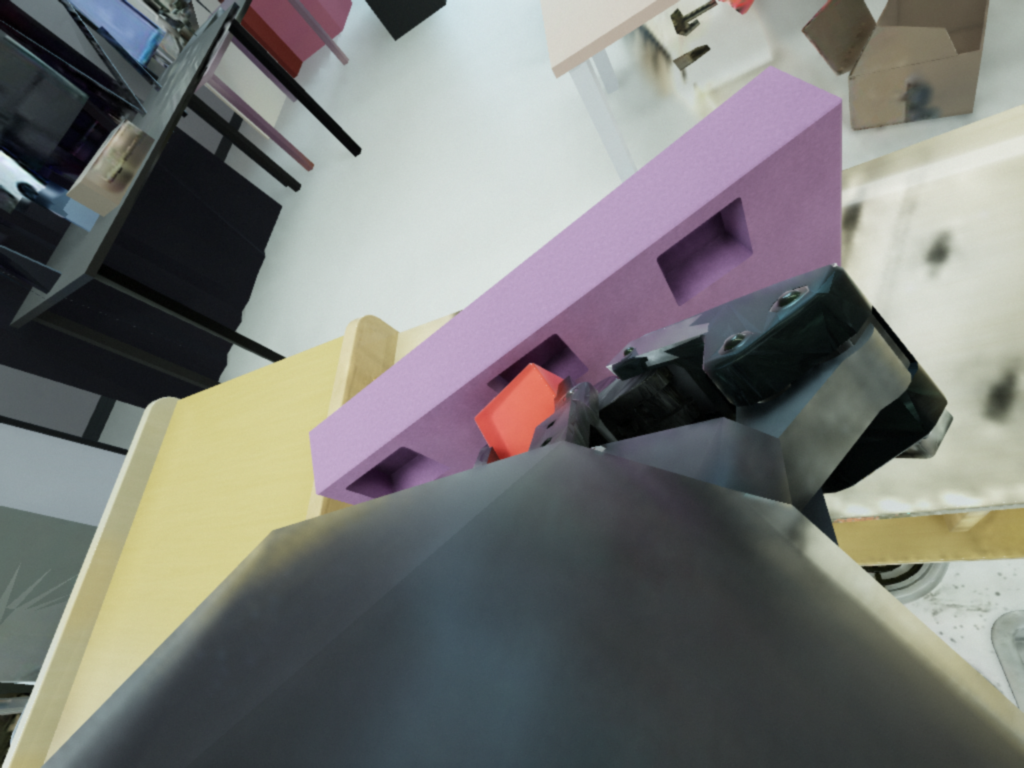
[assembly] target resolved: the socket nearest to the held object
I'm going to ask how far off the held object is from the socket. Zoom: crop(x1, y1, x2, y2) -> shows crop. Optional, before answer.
crop(370, 230, 640, 500)
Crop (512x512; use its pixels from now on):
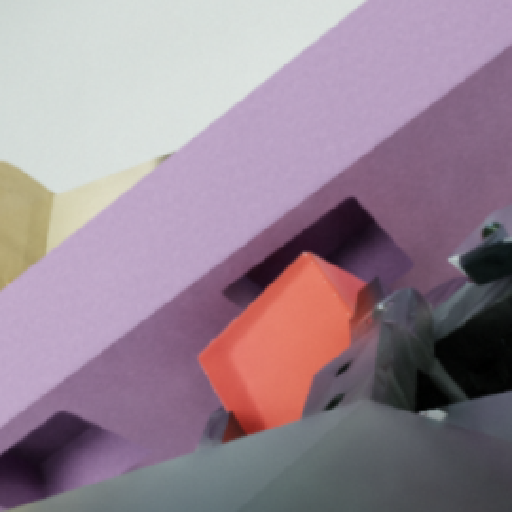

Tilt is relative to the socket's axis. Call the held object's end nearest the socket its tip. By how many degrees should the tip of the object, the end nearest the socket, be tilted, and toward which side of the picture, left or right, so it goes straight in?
5.8° to the right

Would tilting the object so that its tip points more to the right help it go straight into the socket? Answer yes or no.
yes

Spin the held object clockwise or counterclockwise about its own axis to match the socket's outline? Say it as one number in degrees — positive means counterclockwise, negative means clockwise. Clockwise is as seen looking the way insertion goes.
-7.7

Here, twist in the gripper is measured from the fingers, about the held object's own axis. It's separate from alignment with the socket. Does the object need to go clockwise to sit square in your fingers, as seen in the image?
Yes

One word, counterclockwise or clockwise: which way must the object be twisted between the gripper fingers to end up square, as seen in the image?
clockwise

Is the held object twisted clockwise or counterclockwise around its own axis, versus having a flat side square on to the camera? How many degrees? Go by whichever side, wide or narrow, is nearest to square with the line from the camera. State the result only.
Counterclockwise, 19.7°

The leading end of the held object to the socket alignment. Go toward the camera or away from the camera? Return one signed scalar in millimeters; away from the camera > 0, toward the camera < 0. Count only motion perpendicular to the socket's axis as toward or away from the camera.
+4.3

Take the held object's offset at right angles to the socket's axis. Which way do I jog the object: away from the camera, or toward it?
away

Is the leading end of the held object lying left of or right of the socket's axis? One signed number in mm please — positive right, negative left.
-9.3

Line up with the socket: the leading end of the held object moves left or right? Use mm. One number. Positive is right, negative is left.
+9.3

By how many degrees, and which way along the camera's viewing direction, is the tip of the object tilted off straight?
4.4° toward the camera

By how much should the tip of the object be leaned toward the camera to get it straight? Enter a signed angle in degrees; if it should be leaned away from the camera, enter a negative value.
-4.4°
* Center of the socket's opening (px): (322, 278)
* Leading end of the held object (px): (291, 321)
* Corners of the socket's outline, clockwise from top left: (219, 292), (351, 194), (416, 265), (297, 349)
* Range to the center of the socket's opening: 18.8 cm
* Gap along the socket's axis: 9.0 mm
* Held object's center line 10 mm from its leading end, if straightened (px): (310, 360)
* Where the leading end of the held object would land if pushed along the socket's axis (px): (275, 288)
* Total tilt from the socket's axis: 7.2°
